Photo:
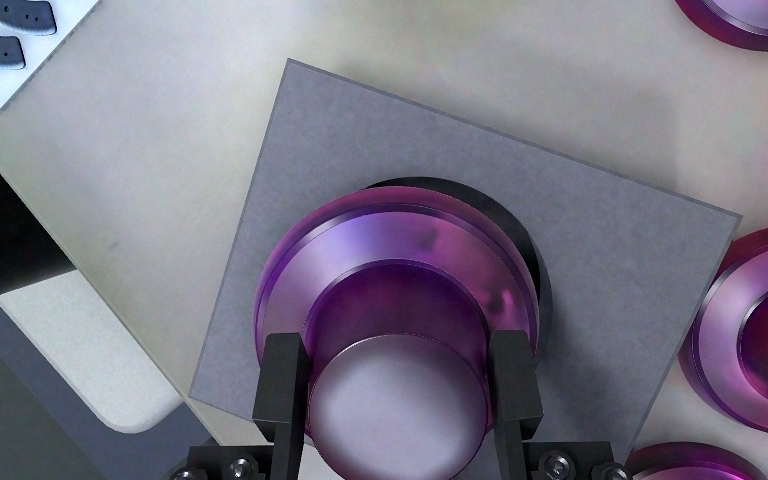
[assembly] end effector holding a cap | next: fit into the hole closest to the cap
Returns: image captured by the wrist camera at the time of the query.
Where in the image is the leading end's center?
[395, 328]

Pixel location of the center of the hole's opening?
[417, 308]

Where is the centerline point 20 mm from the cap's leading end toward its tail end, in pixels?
[396, 359]

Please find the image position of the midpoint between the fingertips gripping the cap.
[397, 357]

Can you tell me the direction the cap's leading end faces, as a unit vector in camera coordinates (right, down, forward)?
[0.01, -0.24, 0.97]

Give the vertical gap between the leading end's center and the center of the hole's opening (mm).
18.1 mm

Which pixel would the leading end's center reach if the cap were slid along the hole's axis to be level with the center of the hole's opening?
[402, 309]

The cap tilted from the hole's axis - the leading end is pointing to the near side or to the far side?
near side

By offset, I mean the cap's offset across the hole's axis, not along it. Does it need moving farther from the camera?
No.

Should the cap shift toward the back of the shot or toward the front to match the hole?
Toward the front
